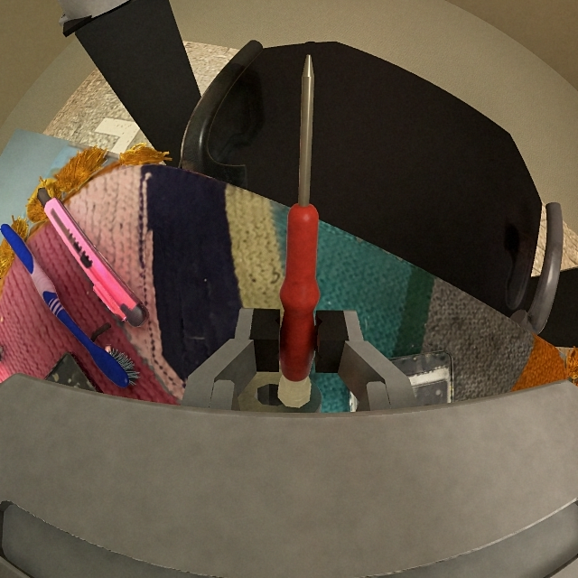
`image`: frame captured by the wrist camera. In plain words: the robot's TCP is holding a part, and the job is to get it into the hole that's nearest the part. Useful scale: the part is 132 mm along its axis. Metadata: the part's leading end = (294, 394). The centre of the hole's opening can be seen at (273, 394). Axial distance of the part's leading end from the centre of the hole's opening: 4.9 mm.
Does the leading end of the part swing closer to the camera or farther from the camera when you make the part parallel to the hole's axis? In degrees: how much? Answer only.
19 degrees closer
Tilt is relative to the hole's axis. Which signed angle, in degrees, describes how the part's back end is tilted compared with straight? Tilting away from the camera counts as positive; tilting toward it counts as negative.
-19°
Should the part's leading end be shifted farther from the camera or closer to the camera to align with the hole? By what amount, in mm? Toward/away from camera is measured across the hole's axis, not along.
6 mm farther
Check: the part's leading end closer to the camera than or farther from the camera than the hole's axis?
Closer
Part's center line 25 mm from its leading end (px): (296, 361)
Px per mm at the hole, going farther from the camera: 1.2
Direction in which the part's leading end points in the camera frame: [-0.02, 0.81, 0.59]
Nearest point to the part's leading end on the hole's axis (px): (273, 386)
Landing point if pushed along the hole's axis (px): (293, 402)
